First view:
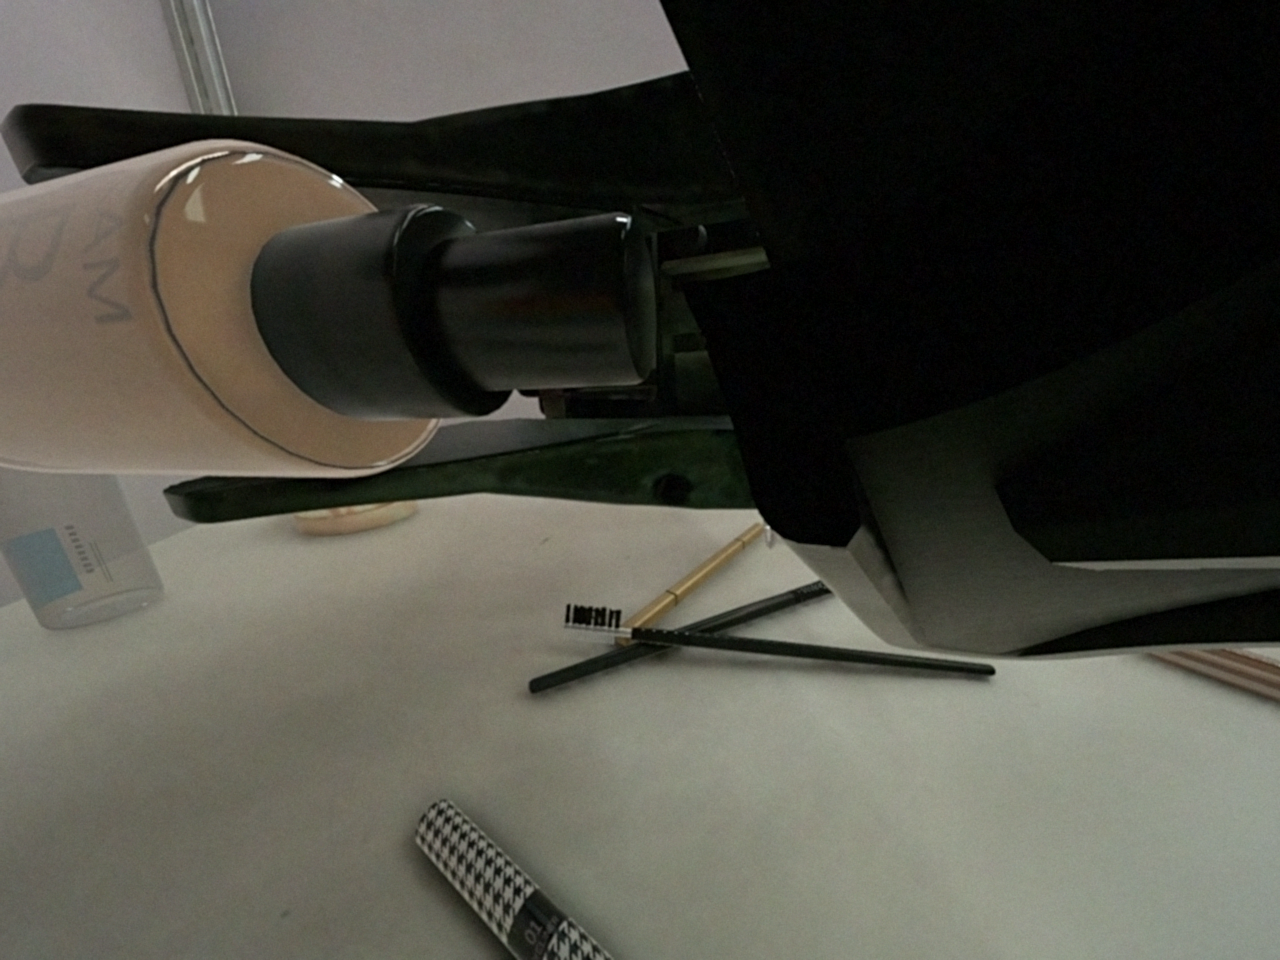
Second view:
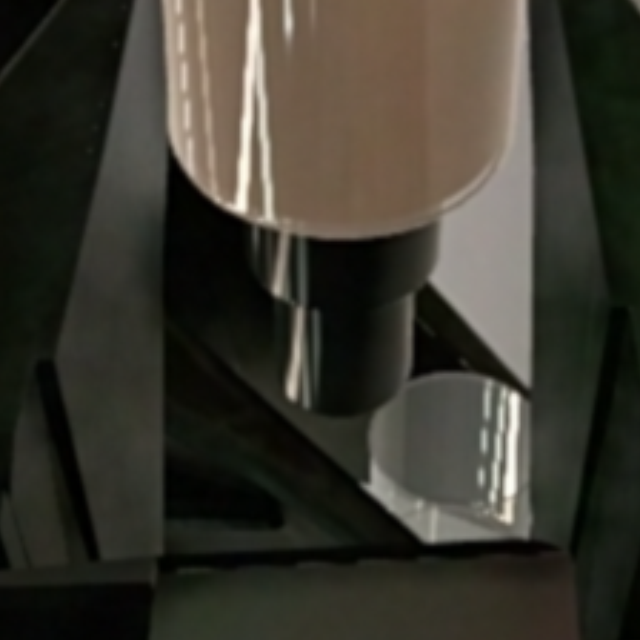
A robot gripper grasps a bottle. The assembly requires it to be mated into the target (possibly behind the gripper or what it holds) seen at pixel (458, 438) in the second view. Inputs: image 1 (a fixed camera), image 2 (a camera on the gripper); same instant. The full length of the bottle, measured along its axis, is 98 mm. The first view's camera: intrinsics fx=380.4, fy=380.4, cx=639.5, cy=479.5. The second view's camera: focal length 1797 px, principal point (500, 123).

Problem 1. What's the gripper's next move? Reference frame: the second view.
Move the bottle 14.8 mm right and 1.7 mm away from the camera. Then push it straight in.
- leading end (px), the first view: (644, 304)
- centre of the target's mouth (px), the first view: (767, 441)
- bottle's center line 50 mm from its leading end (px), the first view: (282, 338)
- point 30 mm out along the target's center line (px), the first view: (519, 447)
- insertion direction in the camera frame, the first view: [0.97, 0.00, -0.26]
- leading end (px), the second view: (343, 374)
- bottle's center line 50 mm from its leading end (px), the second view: (344, 37)
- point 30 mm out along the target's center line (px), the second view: (474, 268)
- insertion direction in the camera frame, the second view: [-0.08, 0.77, 0.63]
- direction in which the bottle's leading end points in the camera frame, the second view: [-0.06, 0.79, 0.61]
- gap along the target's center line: 12.5 mm
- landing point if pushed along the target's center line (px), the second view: (340, 441)
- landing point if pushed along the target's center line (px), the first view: (770, 288)
